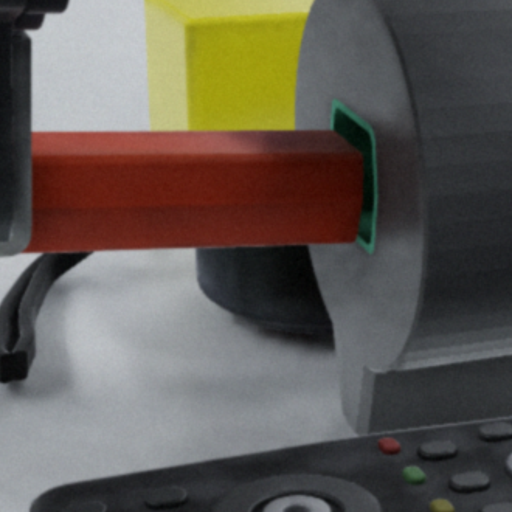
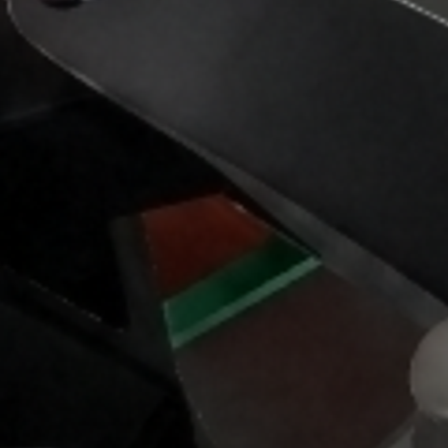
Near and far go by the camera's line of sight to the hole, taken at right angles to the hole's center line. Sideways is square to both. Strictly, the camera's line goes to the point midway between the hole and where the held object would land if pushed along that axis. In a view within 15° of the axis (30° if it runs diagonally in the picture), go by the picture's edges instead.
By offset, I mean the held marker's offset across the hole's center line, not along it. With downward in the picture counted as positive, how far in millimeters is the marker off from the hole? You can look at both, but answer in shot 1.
+1.8 mm
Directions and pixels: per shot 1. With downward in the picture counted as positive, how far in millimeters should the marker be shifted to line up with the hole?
-1.8 mm
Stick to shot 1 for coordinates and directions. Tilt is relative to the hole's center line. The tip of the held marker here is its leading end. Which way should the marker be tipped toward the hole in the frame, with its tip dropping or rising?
rising
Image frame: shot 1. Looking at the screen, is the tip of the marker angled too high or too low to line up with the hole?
Too low
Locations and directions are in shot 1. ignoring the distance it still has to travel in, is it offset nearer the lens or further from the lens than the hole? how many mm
nearer the lens, 2.4 mm
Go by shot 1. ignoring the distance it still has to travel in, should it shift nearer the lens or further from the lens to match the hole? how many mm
further from the lens, 2.4 mm
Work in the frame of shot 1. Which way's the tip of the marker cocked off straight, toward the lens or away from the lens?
Away
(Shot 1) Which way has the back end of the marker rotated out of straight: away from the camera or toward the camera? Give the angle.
Toward the camera, 2°
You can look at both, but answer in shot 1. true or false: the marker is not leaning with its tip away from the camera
false
